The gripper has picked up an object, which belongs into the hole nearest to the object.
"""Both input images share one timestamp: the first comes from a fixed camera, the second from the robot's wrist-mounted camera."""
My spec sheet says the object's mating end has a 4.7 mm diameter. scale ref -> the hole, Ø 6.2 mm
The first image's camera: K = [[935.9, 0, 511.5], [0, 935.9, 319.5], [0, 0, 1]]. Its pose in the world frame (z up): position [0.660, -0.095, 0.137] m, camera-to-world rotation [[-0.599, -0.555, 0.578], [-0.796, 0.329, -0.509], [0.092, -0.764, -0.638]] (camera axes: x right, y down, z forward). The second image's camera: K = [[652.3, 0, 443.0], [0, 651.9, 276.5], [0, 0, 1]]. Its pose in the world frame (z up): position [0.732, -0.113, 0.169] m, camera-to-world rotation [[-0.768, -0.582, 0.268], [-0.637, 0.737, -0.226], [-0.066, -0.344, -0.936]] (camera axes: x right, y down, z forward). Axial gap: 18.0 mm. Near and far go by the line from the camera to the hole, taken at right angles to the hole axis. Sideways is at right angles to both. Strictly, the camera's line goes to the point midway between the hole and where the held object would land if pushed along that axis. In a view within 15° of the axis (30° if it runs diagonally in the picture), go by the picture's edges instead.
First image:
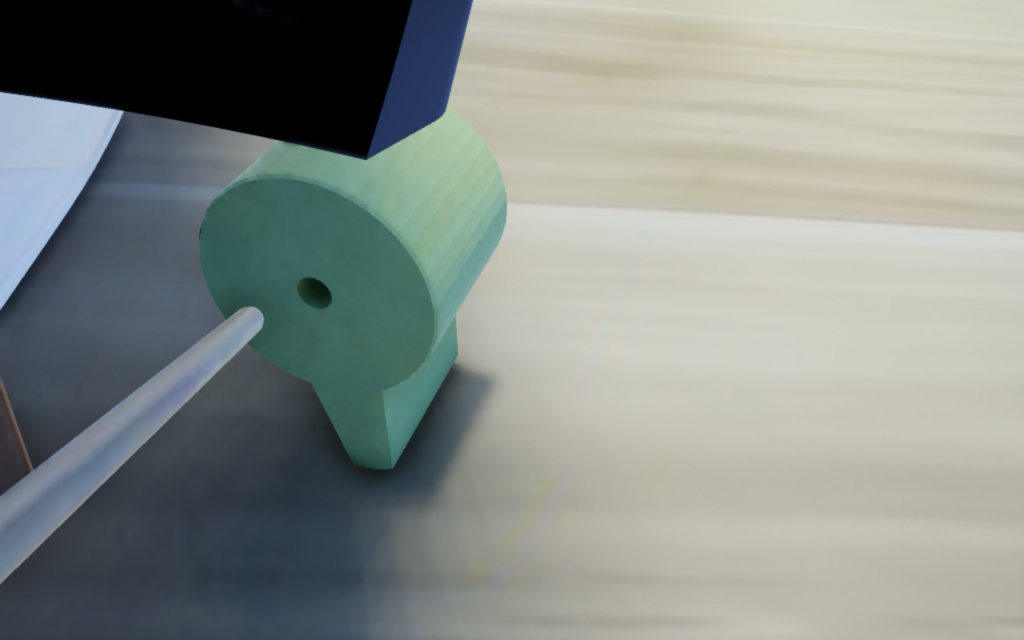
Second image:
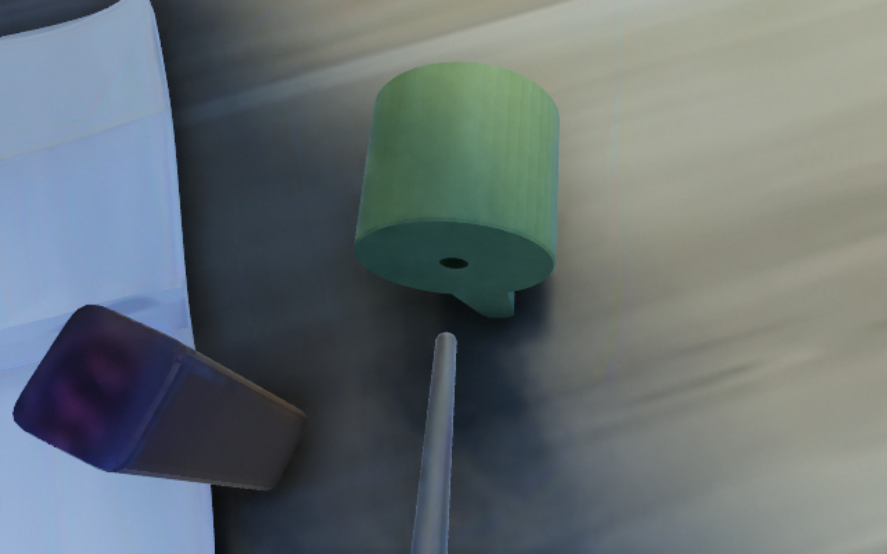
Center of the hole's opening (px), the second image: (453, 263)
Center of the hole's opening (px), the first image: (314, 293)
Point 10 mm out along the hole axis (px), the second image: (450, 307)
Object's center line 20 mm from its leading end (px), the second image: (438, 436)
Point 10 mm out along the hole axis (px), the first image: (284, 329)

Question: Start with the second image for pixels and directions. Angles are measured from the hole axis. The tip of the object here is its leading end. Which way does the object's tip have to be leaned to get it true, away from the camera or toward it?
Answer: Toward

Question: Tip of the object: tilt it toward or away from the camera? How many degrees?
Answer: Toward, 10°
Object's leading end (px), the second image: (446, 333)

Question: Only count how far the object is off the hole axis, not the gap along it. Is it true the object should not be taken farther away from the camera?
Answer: No
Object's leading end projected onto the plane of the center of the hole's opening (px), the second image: (454, 246)
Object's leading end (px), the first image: (255, 315)
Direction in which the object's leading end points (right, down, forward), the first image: [0.27, -0.45, 0.85]
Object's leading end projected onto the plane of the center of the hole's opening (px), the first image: (314, 247)
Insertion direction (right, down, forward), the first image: [0.31, -0.59, 0.75]
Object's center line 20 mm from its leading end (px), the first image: (174, 386)

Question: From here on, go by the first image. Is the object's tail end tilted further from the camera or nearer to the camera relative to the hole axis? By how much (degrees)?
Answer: 9° nearer

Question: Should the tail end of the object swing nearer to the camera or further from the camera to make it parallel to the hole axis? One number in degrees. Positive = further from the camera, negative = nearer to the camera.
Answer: +9
